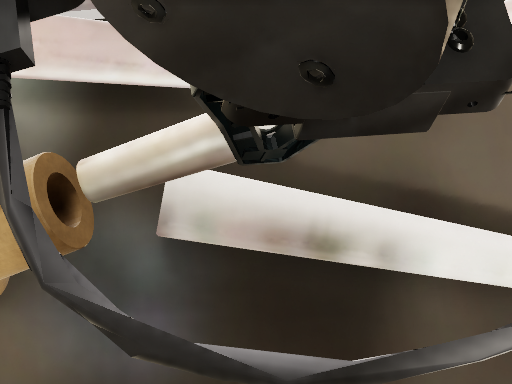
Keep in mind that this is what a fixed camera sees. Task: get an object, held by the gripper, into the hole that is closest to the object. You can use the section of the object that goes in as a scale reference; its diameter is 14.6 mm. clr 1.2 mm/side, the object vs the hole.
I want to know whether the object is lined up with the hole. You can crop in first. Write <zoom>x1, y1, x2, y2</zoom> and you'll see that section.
<zoom>0, 30, 280, 310</zoom>
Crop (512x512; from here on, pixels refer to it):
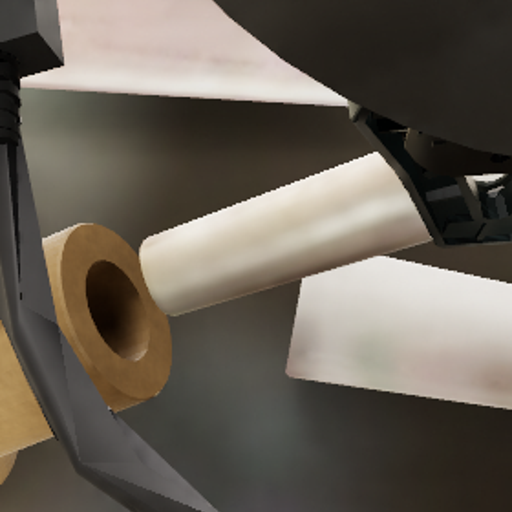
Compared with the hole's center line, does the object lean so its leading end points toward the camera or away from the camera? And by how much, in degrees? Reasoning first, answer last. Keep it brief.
Leading end at x=155, y=278
30 mm back along its center line: x=329, y=220
If it were straight, that would be at x=313, y=214
The difference has a component of 16.5 px away from the camera
At about 2.65 px/mm, that's 16.5 / 2.65 = 6.2 mm
Its rear end leans asin(6.2 / 30) = 12° that way, so its leading end points toward the camera
Final answer: 12° toward
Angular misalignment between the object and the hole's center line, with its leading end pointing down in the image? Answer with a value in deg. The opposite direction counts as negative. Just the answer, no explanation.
-4
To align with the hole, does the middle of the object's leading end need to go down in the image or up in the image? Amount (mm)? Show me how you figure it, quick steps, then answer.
Leading end at x=155, y=278, hole at x=117, y=310
Gap along the axis ≈ 6.6 mm
Pushed straight in, it lands at x=122, y=292
Its miss has a component of 15.0 px up in the image
Scale that way ≈ 6.25 px/mm
Offset = 15.0 / 6.25 = 2.4 mm
Final answer: 2.4 mm down
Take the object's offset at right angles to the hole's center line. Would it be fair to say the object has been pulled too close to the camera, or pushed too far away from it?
pushed
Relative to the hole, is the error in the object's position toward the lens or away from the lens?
Away from the lens
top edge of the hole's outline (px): x=97, y=260
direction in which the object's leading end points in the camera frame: [-0.94, 0.31, 0.17]
